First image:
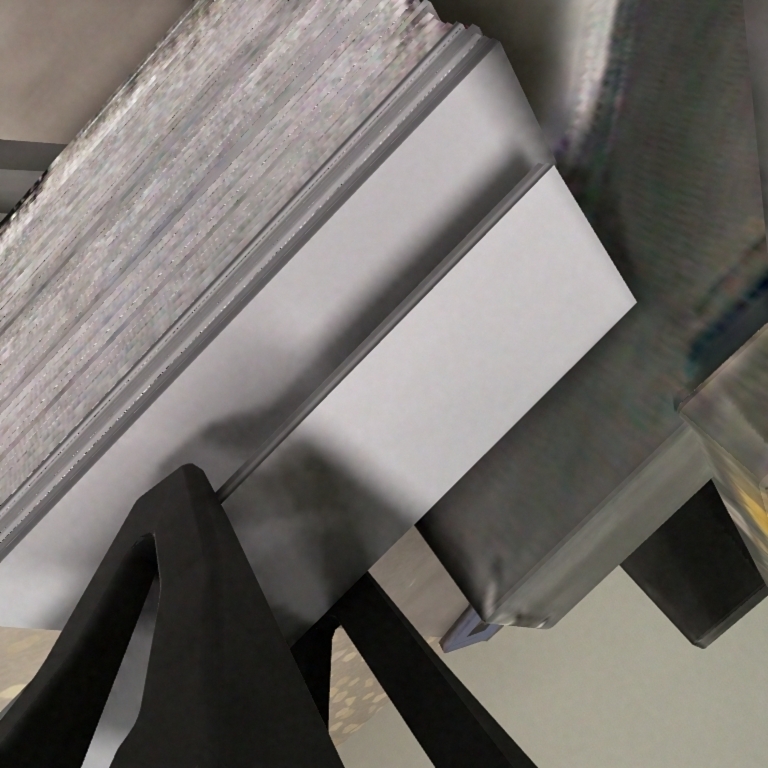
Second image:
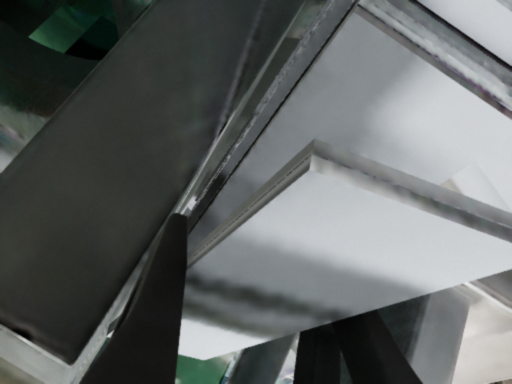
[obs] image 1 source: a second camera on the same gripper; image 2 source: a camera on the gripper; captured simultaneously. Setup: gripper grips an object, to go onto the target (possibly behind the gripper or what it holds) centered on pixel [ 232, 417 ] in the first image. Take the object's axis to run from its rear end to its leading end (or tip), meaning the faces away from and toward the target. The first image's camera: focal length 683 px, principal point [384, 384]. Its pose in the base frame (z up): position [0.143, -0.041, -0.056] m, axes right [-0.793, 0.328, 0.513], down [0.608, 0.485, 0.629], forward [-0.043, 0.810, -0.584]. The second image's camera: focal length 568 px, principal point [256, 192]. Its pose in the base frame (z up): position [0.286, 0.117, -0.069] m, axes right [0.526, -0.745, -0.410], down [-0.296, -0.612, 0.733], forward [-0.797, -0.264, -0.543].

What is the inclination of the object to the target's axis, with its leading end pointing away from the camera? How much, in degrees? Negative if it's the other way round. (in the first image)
17
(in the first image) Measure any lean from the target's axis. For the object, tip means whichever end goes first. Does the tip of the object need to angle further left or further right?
Further left
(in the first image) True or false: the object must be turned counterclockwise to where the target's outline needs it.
True
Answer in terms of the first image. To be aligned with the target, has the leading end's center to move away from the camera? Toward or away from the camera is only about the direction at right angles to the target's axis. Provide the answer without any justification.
No
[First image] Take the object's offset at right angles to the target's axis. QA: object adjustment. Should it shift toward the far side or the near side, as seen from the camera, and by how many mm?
Near side, 3.5 mm
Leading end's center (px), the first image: [292, 528]
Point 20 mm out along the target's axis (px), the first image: [273, 486]
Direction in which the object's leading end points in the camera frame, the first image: [-0.40, -0.45, 0.80]
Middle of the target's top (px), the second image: [283, 218]
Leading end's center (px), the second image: [232, 297]
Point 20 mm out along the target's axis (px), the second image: [253, 279]
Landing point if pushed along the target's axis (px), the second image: [277, 210]
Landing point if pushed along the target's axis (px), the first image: [235, 428]
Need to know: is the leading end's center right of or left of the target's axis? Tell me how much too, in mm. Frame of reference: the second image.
2.5 mm left
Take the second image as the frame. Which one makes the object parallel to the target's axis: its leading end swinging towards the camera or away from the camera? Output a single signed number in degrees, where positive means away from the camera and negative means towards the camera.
7
